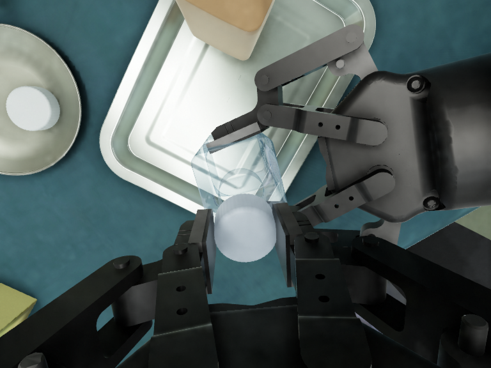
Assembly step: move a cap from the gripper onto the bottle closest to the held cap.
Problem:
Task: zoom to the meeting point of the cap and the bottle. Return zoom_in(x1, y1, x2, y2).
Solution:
zoom_in(160, 120, 360, 320)
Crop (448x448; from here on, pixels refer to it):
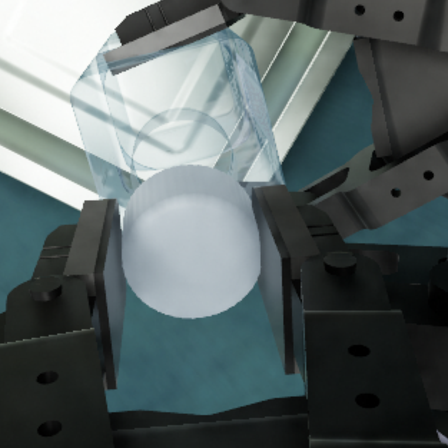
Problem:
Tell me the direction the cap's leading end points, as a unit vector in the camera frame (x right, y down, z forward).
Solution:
[-0.05, -0.37, 0.93]
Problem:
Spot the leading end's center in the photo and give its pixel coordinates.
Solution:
(189, 224)
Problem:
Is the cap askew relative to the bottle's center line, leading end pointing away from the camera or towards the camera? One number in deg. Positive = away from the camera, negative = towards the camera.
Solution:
-8.7
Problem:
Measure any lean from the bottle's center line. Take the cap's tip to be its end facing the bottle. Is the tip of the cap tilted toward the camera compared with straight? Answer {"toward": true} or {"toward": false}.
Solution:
{"toward": true}
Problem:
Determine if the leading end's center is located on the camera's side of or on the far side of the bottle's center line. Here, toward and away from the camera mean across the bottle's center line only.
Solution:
far side
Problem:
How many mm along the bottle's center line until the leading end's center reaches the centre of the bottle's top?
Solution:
Unclear from nearly end-on: roughly 9 to 28 mm. A side view would help.
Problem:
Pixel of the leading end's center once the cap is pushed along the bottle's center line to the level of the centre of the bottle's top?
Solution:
(186, 197)
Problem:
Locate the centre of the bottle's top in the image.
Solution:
(181, 154)
